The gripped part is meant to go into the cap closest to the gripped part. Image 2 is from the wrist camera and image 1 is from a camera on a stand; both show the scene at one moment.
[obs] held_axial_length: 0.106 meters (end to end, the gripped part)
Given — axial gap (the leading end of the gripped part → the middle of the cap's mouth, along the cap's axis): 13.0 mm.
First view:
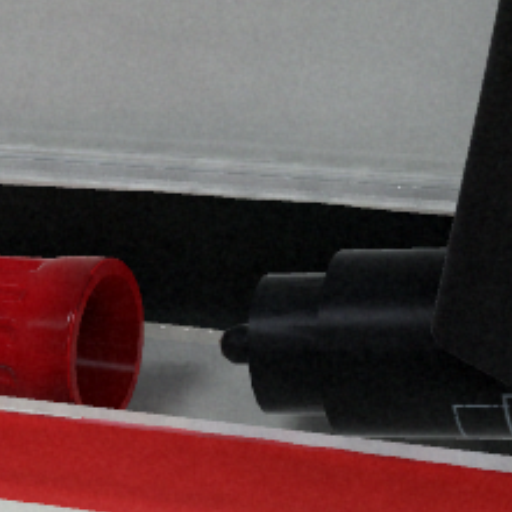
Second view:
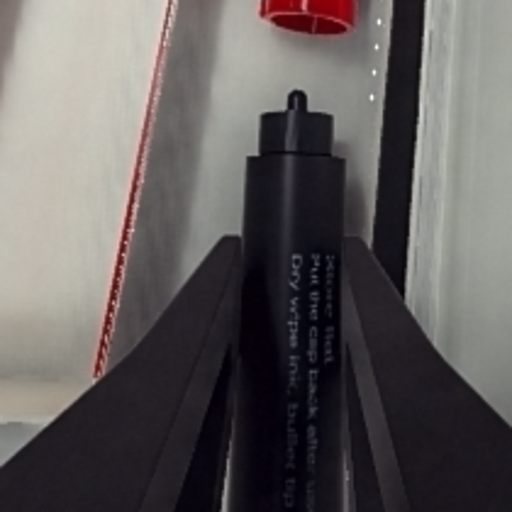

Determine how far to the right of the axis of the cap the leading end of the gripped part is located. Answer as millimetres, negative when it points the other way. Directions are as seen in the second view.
-0.4
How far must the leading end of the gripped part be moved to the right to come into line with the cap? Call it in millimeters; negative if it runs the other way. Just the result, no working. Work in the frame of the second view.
0.4
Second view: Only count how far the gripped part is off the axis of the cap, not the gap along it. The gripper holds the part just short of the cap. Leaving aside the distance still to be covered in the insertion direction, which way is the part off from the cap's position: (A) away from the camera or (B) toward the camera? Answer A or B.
B
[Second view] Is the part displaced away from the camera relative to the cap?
No
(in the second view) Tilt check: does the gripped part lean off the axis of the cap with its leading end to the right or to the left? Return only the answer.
left
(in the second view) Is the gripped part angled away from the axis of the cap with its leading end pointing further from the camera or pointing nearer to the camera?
further
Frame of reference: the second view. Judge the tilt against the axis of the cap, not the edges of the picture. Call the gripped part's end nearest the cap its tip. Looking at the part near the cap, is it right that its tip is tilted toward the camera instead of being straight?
No
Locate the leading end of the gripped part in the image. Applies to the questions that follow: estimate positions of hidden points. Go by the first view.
(220, 344)
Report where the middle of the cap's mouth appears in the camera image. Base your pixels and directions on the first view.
(108, 347)
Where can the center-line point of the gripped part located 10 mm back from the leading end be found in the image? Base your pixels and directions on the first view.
(318, 344)
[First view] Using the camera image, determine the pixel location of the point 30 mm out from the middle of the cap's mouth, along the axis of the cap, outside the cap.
(389, 377)
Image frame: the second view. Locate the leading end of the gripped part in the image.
(297, 88)
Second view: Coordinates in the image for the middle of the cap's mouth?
(309, 24)
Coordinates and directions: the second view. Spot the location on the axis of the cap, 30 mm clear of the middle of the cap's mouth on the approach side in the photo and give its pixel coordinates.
(286, 184)
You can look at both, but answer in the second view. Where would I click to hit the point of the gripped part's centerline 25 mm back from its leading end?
(293, 233)
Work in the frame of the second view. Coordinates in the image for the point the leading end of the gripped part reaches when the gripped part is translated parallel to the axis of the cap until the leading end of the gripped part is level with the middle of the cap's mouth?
(307, 21)
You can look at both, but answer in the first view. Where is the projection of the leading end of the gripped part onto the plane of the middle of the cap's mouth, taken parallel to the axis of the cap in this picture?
(101, 332)
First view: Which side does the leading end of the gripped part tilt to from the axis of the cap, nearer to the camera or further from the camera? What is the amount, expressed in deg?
3 degrees nearer
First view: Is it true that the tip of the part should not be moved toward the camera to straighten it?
Yes
